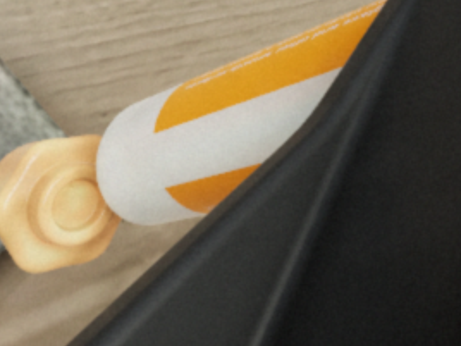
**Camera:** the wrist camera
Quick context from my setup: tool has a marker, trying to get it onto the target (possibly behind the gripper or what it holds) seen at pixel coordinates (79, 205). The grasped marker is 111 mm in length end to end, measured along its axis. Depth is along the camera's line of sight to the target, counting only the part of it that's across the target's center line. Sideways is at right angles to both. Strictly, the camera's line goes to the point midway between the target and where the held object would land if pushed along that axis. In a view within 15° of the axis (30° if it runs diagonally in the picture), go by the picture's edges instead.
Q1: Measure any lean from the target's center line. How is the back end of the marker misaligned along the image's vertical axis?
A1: Tilted up
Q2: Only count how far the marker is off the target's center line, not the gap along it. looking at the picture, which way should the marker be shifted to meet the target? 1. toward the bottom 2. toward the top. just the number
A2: 1
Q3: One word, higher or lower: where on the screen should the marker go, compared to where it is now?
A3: lower
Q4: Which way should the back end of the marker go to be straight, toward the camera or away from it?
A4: Toward the camera, by 5°.
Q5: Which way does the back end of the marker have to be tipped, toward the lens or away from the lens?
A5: Toward the lens
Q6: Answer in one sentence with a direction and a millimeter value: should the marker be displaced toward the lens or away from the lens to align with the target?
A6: It should be displaced 7.0 mm toward the lens.
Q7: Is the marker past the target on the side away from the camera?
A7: Yes
